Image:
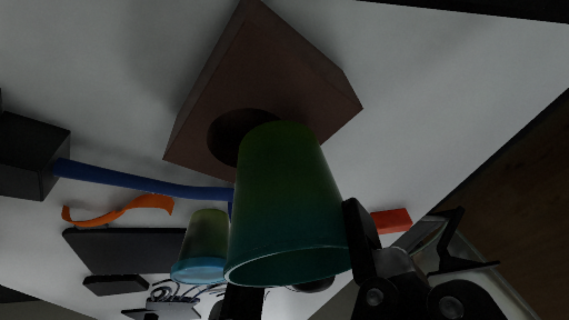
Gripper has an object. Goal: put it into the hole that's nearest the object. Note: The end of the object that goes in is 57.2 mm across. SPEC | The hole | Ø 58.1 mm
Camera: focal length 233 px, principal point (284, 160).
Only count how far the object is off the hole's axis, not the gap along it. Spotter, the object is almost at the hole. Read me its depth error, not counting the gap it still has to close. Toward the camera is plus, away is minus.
+2.7 mm
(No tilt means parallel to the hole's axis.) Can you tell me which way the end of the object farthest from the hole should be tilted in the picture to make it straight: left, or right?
Left
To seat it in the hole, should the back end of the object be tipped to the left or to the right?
left
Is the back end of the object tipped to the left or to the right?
right
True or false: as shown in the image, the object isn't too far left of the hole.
True
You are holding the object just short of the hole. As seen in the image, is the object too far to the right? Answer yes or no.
Yes
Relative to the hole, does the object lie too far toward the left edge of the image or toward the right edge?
It lies too far toward the right edge.
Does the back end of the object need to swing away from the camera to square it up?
No
